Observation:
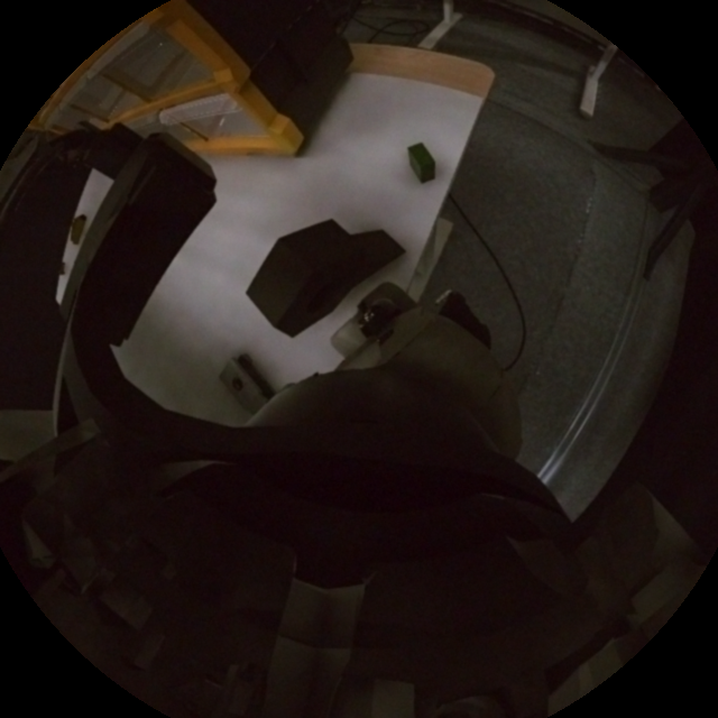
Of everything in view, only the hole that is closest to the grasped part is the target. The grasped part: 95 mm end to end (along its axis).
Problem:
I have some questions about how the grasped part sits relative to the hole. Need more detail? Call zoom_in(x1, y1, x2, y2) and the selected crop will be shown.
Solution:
zoom_in(280, 250, 400, 370)
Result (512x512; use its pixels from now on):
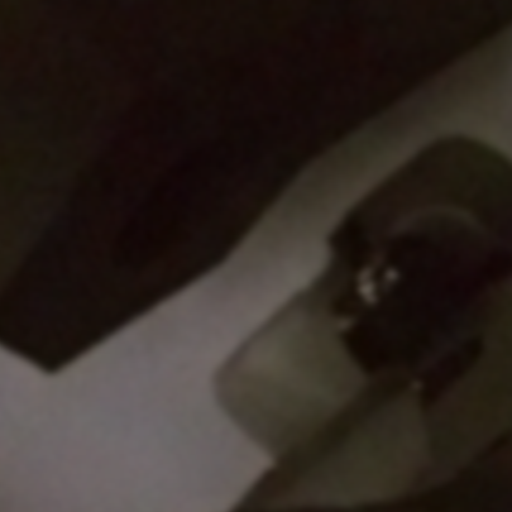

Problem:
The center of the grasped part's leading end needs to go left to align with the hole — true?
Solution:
No

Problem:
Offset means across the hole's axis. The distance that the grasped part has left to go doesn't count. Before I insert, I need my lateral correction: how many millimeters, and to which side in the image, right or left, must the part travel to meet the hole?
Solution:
2.4 mm, right

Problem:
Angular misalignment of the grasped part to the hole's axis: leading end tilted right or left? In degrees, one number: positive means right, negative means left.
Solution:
0

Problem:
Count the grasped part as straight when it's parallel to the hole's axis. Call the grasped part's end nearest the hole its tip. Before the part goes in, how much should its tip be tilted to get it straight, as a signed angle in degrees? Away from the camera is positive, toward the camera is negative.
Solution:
+13°

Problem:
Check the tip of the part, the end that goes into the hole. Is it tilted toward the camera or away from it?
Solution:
Toward the camera
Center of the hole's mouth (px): (190, 198)
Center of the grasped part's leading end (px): (274, 315)
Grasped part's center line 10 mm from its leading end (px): (325, 368)
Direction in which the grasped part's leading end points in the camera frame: [-0.68, -0.72, -0.14]
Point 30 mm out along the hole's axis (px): (334, 352)
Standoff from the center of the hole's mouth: 21.2 mm
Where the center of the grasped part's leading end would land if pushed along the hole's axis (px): (173, 206)
